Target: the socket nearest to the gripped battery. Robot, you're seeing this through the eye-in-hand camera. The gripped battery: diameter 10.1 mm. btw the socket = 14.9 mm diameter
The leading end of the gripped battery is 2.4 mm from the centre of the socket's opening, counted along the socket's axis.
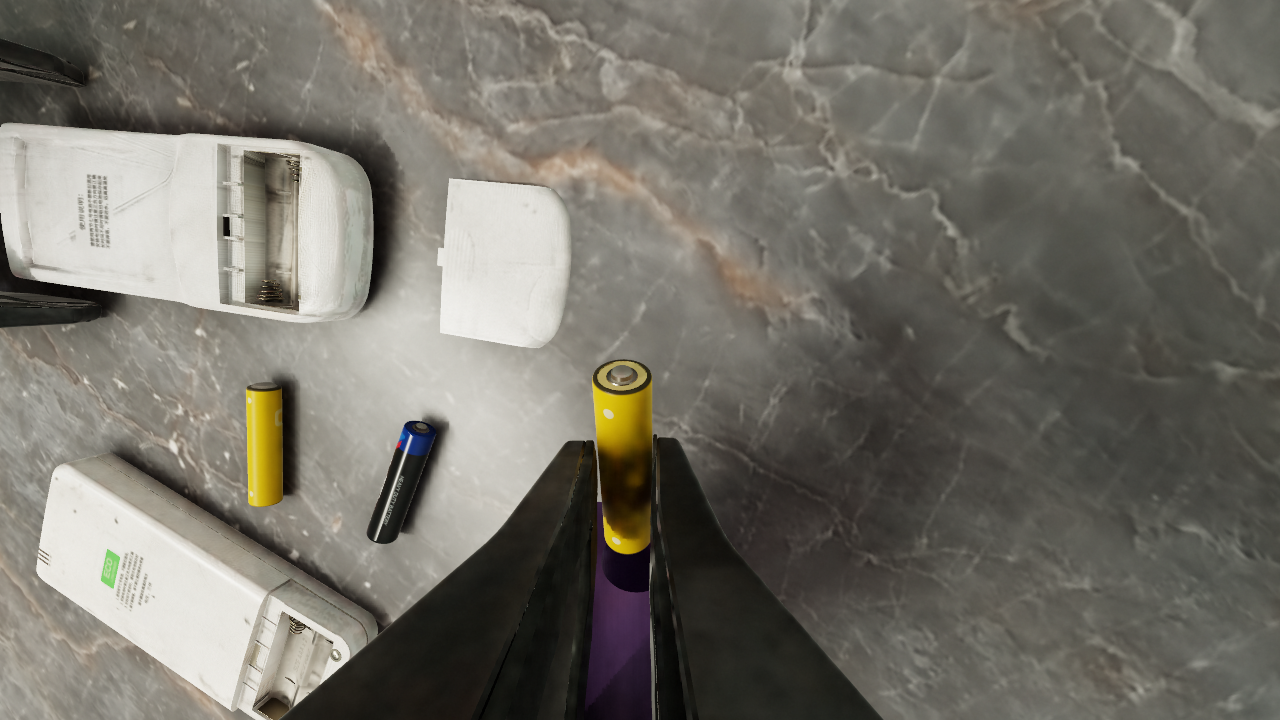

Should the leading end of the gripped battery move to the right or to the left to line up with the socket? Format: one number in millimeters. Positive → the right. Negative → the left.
2
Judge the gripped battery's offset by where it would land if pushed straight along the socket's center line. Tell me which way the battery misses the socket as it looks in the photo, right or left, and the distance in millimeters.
Left, 2 millimeters
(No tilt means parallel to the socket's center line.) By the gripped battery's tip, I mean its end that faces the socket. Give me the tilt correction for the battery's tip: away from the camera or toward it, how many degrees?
Away from the camera, 2°
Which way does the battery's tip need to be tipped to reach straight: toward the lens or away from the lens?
Away from the lens, by 2°.
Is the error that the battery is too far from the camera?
Yes
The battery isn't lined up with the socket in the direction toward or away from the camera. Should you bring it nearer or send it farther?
Nearer
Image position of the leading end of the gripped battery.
[628, 537]
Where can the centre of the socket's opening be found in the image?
[637, 558]
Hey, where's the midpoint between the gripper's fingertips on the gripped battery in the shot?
[626, 472]
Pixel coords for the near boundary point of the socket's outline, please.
[638, 592]
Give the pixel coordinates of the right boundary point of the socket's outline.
[672, 557]
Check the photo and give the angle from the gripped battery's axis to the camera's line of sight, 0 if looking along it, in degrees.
37 degrees
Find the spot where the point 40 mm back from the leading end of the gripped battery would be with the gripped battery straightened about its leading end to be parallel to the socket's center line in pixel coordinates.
[623, 391]
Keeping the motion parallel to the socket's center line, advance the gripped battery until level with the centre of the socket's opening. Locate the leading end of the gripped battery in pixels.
[628, 544]
